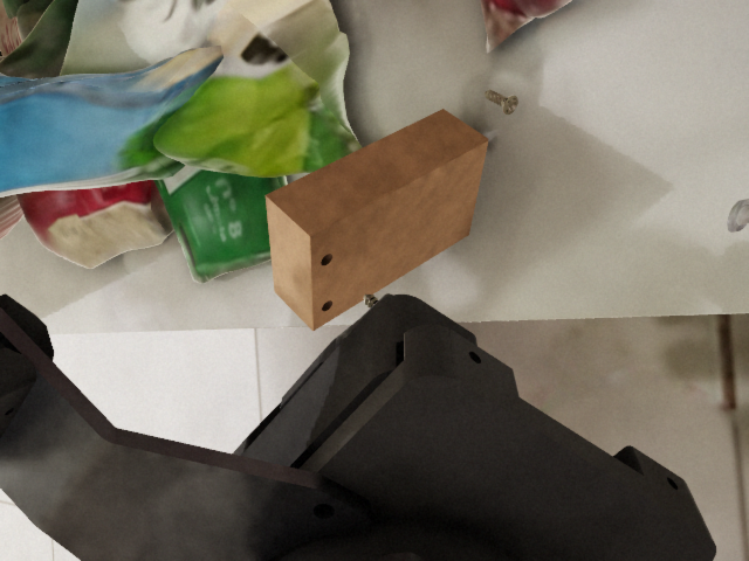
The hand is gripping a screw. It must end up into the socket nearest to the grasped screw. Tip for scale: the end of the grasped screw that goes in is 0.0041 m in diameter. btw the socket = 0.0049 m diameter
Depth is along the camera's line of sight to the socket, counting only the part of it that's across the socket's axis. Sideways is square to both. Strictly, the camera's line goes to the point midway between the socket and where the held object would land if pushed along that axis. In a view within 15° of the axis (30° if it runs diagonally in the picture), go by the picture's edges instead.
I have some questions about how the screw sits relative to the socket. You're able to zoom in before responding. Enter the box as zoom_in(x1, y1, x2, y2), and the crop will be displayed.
zoom_in(280, 220, 400, 340)
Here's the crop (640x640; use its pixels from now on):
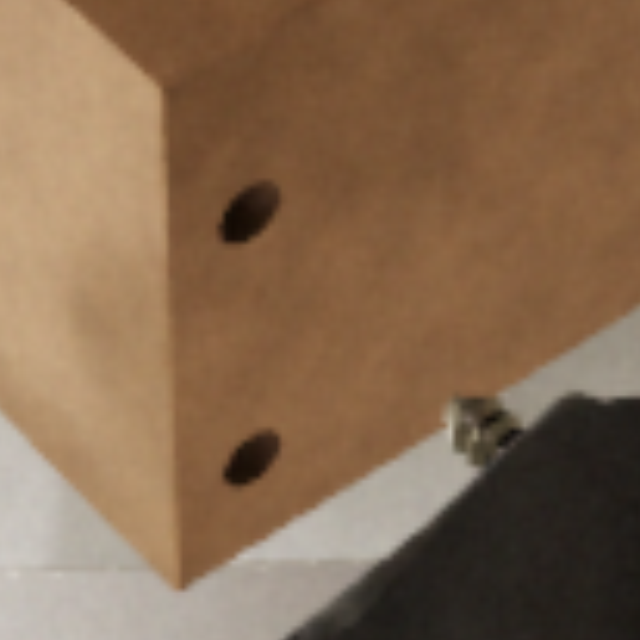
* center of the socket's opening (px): [250, 212]
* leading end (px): [453, 404]
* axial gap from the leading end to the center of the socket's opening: 22 mm
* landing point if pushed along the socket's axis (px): [223, 190]
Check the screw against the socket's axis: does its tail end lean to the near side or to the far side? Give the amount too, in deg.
3.4° to the far side
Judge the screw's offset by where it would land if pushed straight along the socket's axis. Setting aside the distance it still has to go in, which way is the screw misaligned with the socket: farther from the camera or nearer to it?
Nearer
